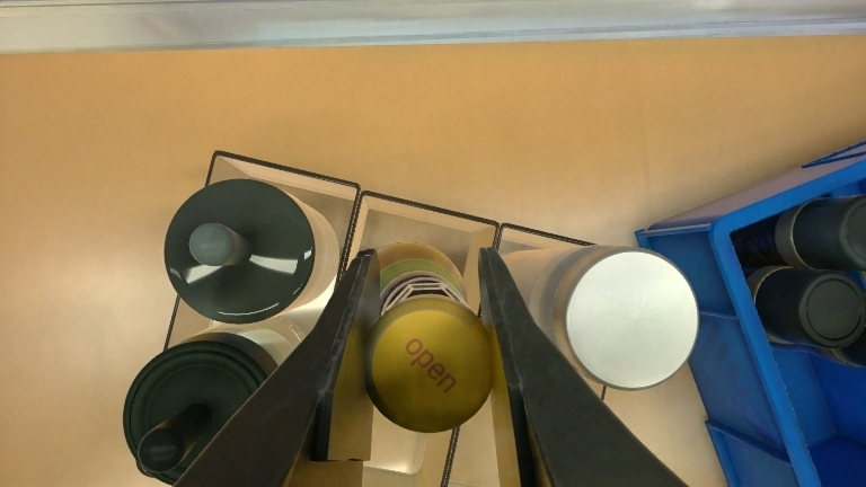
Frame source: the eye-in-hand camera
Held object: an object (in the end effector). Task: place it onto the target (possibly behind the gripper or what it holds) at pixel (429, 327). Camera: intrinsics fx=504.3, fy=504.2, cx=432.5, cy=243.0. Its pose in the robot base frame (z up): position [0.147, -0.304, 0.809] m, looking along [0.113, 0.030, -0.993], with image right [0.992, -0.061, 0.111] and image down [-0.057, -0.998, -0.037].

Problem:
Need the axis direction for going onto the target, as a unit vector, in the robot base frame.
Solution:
[0.00, 0.00, -1.00]
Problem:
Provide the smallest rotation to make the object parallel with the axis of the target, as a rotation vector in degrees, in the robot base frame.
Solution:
[0, 7, 0]
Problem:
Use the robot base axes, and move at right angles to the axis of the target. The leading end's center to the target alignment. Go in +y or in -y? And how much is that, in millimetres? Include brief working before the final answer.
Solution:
Move right ≈ 1.7 mm, along [1.00, -0.06, 0.00]
Move down in the image ≈ -5.6 mm, along [-0.06, -1.00, 0.00]
y: 1.7 × -0.06 + -5.6 × -1.0 = 5.5 mm
Final answer: +y, 5.5 mm
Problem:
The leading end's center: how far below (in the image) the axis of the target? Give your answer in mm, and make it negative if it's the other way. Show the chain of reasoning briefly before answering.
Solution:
Leading end at (429, 355), target at (429, 327)
Gap along the axis ≈ 14.8 mm
Pushed straight on, it lands at (424, 346)
Its miss has a component of 19.2 px down in the image
Scale that way ≈ 3.42 px/mm
Offset = 19.2 / 3.42 = 5.6 mm
Final answer: 5.6
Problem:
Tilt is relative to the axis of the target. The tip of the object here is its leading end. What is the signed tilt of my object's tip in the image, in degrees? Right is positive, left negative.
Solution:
7°
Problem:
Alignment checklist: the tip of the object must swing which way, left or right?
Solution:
left
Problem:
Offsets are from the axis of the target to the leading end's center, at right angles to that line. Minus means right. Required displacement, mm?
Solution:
-1.7 mm
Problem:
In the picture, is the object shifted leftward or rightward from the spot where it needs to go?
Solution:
It's shifted leftward.
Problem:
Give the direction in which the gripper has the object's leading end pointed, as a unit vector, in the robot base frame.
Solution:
[0.13, 0.01, -0.99]
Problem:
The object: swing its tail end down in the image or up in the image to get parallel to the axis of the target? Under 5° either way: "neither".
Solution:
neither
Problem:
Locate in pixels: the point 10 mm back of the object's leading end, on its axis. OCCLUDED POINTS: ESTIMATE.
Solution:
(428, 364)
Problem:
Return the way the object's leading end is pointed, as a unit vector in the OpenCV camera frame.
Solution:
[0.02, 0.02, 1.00]
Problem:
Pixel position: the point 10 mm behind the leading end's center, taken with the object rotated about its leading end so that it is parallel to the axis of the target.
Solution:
(433, 363)
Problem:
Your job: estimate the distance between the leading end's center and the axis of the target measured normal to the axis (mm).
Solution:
5.9 mm
